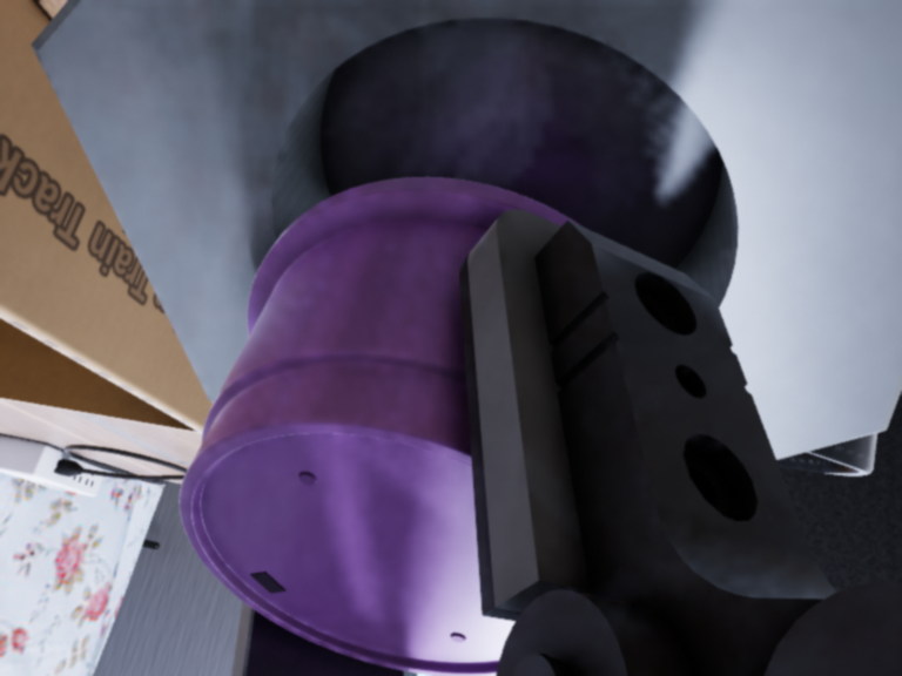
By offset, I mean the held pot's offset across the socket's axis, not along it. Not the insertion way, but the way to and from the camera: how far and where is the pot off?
16.2 mm too far from the camera
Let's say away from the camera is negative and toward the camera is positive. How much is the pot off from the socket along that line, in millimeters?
-16.2 mm
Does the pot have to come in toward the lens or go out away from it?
in
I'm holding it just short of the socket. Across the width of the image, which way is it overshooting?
To the left.
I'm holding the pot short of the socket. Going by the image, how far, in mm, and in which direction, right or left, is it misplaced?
1.9 mm, left
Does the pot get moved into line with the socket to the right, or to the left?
right
